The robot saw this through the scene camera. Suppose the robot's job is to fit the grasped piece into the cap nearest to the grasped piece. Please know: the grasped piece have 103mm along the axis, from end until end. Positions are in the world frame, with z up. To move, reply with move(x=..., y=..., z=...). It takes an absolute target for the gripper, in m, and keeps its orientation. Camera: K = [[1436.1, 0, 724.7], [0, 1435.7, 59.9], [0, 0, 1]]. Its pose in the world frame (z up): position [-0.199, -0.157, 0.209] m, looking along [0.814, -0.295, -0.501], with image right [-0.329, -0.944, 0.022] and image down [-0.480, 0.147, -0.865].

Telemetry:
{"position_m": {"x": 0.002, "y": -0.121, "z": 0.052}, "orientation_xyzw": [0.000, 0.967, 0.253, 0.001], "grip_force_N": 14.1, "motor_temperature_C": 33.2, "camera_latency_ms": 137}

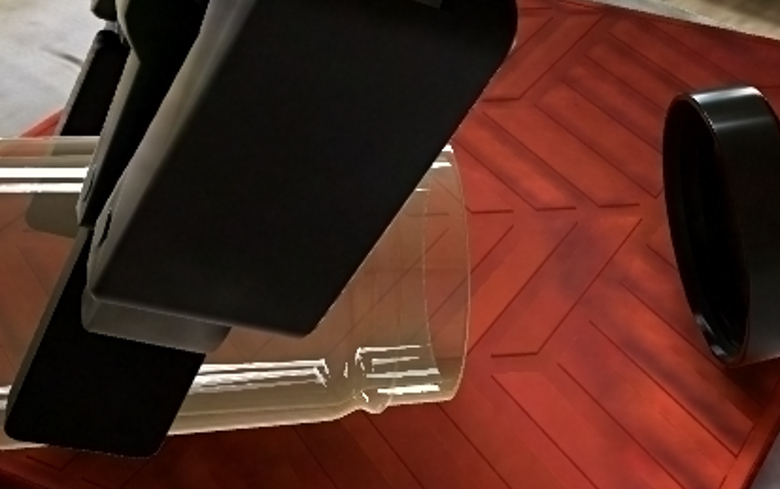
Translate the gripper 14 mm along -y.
move(x=0.002, y=-0.135, z=0.052)
